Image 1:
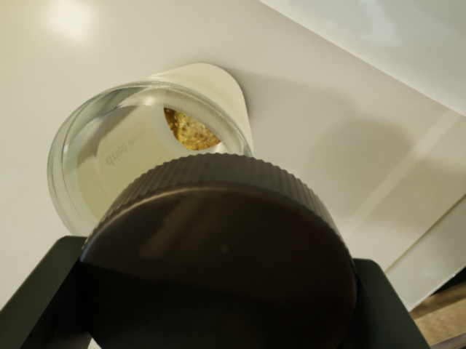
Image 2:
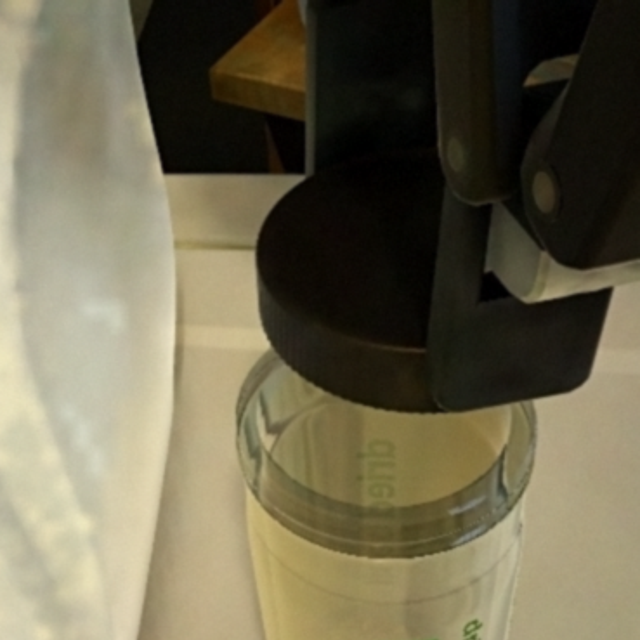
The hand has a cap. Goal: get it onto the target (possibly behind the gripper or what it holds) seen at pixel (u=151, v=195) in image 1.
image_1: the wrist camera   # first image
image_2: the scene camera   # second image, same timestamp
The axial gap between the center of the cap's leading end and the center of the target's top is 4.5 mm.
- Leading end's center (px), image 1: [219, 262]
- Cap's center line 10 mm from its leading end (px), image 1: [216, 298]
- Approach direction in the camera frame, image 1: [0.01, -0.39, 0.92]
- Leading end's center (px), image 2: [416, 298]
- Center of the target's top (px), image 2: [380, 404]
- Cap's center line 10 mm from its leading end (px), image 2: [418, 251]
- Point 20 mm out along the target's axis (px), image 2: [379, 311]
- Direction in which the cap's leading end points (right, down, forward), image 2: [0.19, 0.71, 0.68]
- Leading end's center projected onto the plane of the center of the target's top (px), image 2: [416, 318]
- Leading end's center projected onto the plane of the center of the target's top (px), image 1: [220, 249]

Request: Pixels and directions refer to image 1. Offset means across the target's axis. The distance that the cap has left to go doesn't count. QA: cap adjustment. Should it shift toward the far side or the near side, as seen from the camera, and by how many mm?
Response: Near side, 9 mm

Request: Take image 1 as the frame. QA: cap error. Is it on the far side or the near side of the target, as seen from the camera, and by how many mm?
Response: Far side, 9 mm

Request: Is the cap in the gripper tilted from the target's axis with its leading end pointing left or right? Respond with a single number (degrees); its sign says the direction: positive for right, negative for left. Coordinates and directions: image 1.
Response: 0

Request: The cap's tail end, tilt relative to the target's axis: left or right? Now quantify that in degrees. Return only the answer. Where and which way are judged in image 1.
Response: 0°

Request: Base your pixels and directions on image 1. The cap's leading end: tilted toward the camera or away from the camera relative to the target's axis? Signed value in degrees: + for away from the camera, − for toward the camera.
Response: -1
